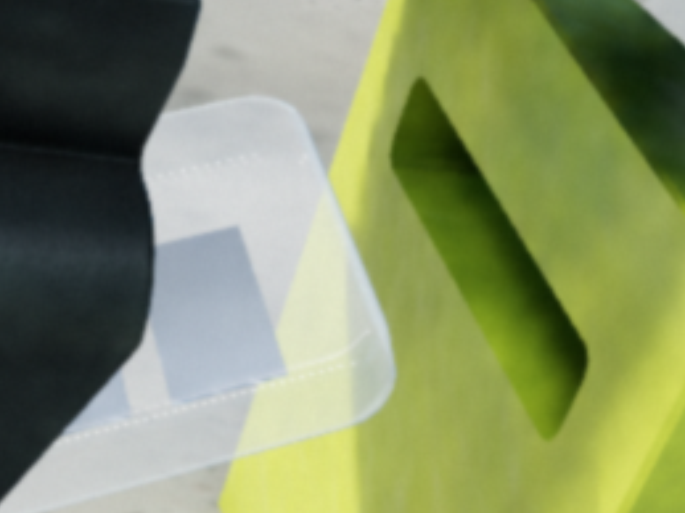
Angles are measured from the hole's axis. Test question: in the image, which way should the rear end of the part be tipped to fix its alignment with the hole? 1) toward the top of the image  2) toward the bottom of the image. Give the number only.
1
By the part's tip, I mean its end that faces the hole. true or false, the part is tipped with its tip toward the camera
true
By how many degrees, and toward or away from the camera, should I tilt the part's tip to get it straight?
18 degrees, away from the camera.
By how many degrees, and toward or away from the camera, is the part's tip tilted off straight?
18 degrees, toward the camera.
